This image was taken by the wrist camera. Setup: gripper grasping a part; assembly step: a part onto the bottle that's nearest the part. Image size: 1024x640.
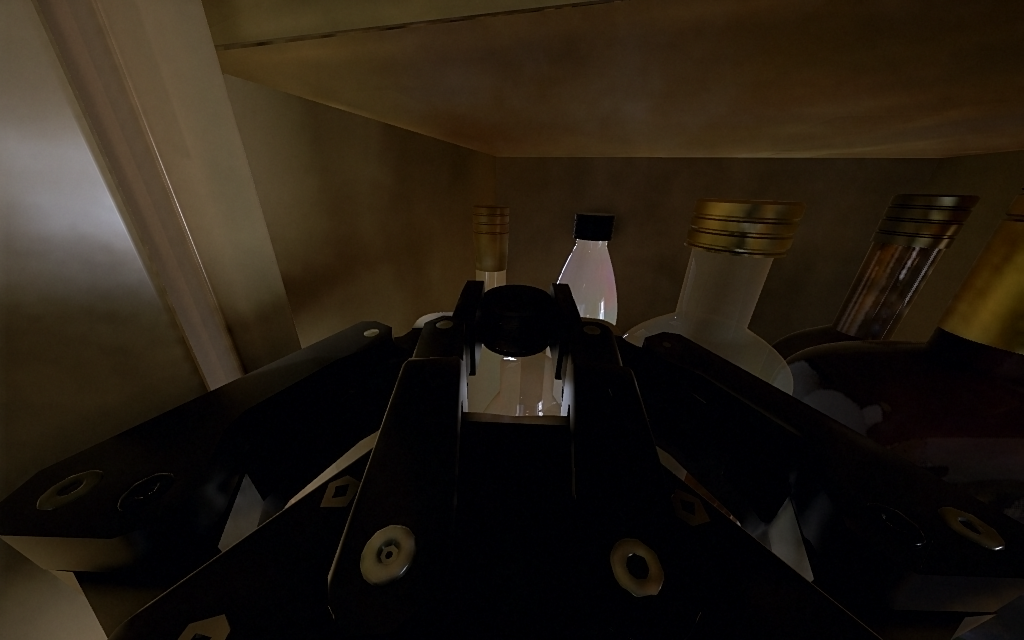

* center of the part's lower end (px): (515, 337)
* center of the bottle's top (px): (527, 363)
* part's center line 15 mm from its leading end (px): (516, 305)
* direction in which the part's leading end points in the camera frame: [-0.03, 0.88, 0.47]
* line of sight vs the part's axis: 58.8°
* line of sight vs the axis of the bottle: 58.2°
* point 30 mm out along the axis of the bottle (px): (531, 301)
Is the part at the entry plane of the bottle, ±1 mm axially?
no
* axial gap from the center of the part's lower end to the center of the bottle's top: 13.8 mm
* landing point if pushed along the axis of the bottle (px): (514, 365)
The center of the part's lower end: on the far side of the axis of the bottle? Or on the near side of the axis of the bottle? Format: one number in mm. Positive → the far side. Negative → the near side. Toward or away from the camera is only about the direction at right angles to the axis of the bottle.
-1.7
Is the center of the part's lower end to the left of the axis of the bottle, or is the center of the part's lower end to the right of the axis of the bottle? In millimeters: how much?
left, 5.8 mm
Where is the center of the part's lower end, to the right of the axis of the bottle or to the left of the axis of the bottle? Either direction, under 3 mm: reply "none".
left
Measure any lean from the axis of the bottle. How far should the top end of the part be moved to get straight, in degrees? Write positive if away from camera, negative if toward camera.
+4.2°
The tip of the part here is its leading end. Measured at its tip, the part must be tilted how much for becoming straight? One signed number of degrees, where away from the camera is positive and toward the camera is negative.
-4.2°
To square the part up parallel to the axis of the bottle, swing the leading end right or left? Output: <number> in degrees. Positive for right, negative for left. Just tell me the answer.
0.2
